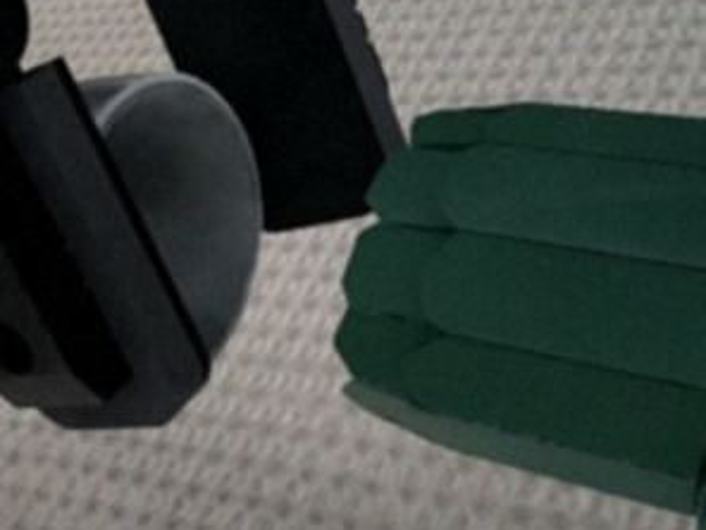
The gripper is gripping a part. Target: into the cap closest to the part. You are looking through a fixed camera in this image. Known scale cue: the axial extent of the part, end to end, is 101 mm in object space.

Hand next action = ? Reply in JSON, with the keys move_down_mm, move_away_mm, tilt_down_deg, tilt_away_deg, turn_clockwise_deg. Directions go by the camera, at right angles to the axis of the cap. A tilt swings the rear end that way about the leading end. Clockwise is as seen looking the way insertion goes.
{"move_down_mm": -1.1, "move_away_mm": 1.6, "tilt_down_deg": -7, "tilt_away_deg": -9, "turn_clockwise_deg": 0}
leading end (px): (397, 262)
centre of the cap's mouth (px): (170, 239)
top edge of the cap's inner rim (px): (183, 90)
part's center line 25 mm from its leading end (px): (682, 315)
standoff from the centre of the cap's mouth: 30 mm
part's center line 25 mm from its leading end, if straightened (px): (679, 279)
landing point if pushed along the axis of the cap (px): (160, 248)
